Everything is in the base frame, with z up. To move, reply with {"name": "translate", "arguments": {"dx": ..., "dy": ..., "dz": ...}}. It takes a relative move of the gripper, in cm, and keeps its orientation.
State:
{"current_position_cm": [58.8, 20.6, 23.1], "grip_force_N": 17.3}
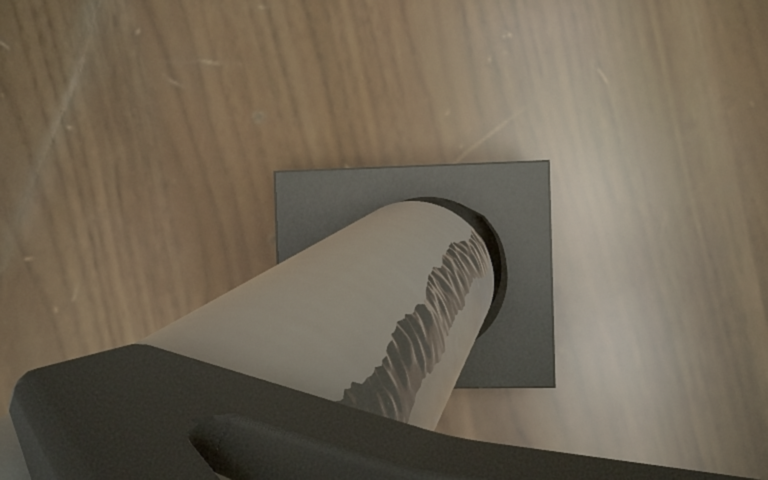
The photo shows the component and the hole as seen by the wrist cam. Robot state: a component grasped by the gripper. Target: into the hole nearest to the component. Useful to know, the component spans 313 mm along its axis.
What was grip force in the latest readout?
17.3 N
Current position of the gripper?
[58.8, 20.6, 23.1]
